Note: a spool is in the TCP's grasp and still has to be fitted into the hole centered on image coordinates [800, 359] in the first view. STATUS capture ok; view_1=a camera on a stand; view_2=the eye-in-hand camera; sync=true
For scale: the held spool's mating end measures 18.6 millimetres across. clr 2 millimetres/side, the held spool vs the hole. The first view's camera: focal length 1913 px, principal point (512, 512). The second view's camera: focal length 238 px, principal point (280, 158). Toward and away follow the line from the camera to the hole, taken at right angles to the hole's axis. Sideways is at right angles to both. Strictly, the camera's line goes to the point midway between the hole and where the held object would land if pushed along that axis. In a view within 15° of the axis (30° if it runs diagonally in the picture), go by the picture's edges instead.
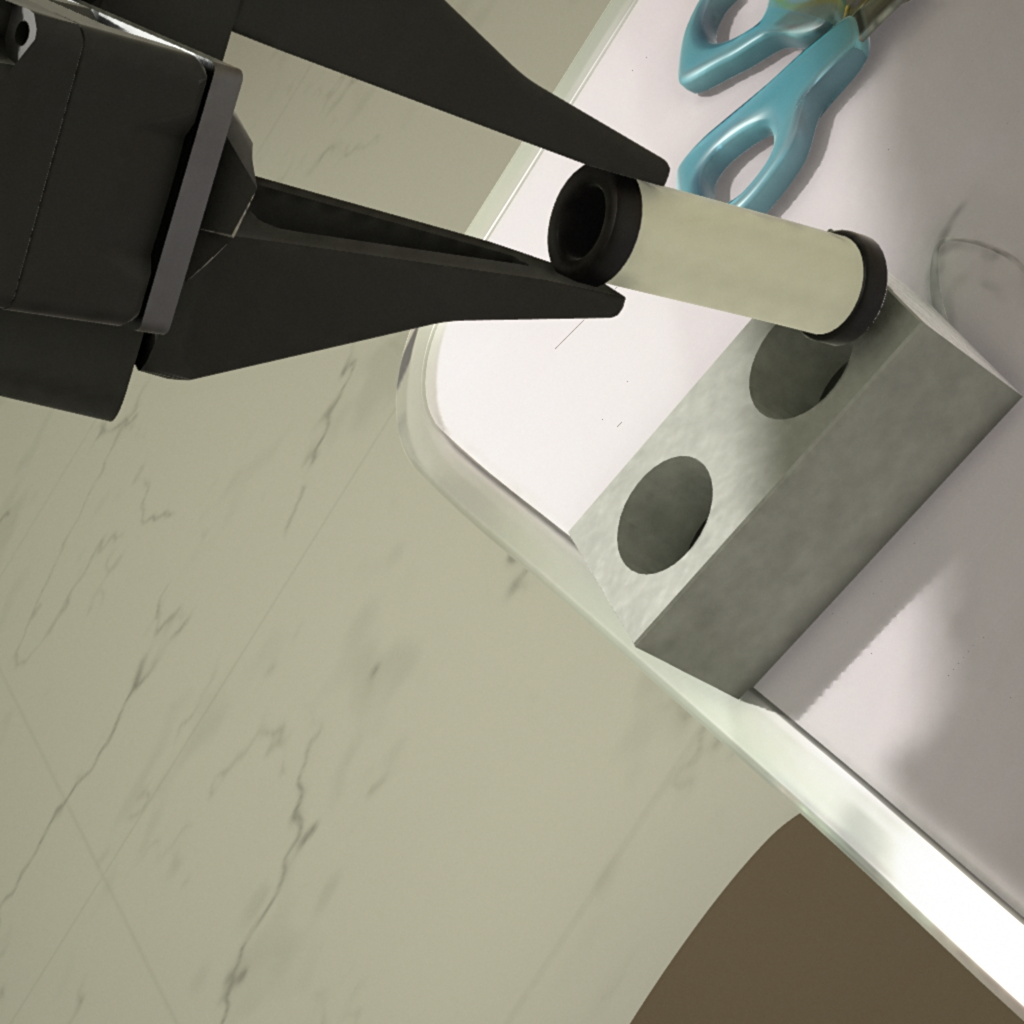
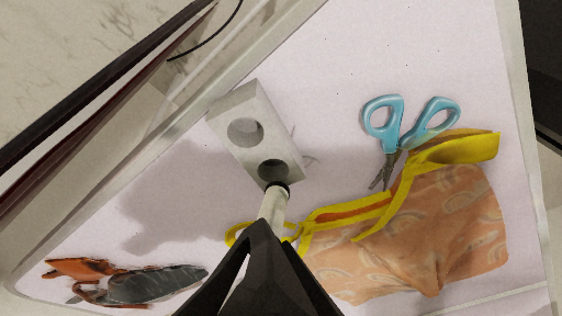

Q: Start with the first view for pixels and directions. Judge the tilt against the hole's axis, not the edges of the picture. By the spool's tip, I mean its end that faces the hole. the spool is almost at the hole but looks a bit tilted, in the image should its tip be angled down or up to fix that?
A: its tip should be angled down.
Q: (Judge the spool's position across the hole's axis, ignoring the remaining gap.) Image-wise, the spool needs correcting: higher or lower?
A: Lower
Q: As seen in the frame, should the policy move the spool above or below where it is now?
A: Below
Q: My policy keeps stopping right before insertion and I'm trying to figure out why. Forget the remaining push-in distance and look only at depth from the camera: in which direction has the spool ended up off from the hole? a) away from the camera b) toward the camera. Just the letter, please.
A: b
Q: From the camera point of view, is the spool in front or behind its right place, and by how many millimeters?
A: In front, 6.3 mm
